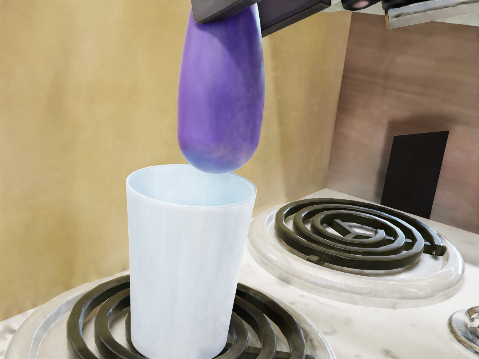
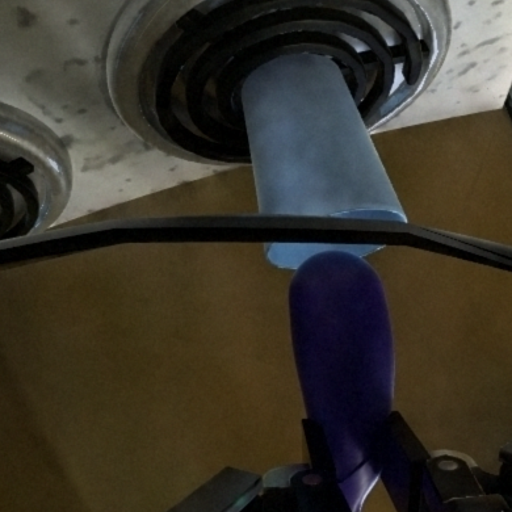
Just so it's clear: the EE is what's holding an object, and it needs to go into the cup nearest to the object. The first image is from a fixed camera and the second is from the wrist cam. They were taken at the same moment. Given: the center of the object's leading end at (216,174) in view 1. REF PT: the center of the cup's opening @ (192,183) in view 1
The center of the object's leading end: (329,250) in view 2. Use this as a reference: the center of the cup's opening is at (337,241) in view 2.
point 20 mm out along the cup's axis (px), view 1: (196,131)
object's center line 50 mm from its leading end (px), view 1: (221,35)
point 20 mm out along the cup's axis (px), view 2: (352,298)
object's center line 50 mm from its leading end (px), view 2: (349,409)
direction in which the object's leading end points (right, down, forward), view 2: [-0.12, -0.99, 0.03]
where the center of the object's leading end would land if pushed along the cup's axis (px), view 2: (325,236)
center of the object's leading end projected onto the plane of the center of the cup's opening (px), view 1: (214,187)

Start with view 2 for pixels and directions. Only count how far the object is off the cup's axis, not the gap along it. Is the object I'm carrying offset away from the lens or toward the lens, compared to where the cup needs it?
It's offset toward the lens.

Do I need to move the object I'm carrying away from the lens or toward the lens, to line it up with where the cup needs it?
I need to move it away from the lens.

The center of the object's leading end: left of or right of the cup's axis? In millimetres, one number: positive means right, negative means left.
-3.3

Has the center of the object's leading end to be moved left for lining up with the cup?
no

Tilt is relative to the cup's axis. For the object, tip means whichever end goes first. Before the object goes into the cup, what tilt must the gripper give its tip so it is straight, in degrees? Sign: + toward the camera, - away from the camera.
-9°

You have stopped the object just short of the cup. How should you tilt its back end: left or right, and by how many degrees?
Right, 7°

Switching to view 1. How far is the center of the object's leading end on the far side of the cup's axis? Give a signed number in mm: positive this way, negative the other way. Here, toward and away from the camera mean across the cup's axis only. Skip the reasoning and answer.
-2.0

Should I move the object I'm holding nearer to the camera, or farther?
I should move it farther.

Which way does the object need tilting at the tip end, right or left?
Left
